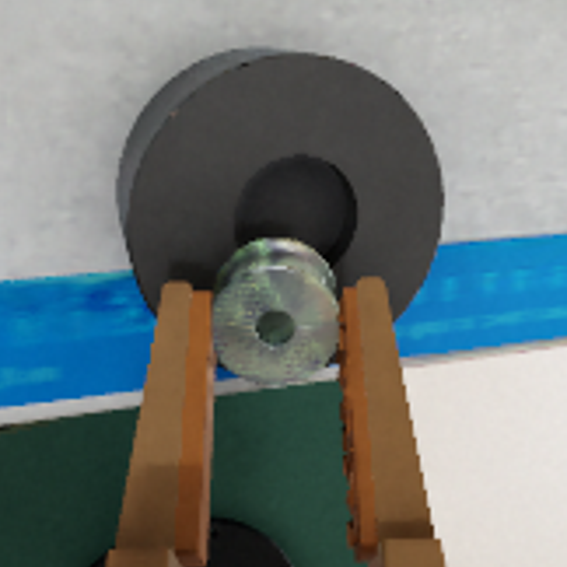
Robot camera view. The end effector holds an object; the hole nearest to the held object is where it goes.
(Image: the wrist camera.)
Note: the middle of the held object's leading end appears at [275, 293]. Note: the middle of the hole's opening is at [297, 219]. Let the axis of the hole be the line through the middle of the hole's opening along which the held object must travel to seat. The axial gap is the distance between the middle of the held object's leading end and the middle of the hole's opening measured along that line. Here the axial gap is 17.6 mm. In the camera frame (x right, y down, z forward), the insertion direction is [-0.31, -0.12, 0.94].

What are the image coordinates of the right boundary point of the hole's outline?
[358, 214]
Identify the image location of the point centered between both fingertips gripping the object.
[275, 304]
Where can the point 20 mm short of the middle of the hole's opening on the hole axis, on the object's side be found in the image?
[332, 250]
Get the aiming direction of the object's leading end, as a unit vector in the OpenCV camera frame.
[-0.04, -0.25, 0.97]
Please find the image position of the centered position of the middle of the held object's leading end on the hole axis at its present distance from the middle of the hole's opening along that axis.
[327, 246]
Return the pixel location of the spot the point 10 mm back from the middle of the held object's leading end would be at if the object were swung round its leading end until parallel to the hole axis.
[292, 317]
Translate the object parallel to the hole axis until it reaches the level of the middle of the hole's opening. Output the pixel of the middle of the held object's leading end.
[250, 260]
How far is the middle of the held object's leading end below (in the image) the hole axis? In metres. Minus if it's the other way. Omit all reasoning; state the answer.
0.0073
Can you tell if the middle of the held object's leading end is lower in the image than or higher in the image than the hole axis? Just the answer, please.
Lower
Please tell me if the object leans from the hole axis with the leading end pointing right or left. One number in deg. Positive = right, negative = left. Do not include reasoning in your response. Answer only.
15.5
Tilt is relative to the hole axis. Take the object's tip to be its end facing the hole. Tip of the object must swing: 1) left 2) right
1
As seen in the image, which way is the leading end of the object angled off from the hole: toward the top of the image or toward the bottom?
top
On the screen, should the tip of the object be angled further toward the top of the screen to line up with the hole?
No
